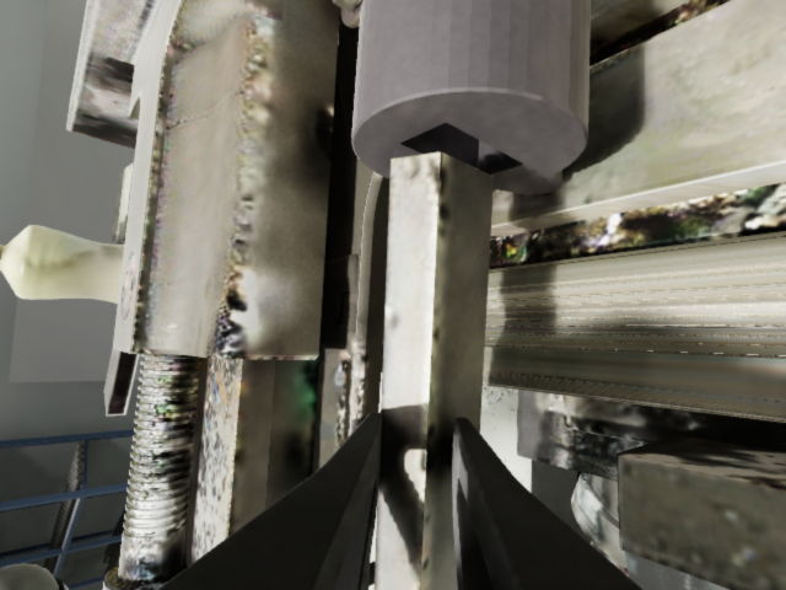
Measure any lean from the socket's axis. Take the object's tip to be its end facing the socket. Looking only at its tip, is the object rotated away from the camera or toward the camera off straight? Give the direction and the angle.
Toward the camera, 9.2°

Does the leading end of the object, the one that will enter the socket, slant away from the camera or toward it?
toward

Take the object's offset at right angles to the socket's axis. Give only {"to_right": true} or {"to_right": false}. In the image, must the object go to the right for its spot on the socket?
{"to_right": true}

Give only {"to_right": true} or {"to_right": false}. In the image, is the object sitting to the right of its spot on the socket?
{"to_right": false}

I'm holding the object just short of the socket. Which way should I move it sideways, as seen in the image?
Right.

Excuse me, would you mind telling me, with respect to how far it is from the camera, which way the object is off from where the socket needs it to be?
Too near the camera

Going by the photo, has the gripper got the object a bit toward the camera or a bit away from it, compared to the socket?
A bit toward the camera, 2.4 mm.
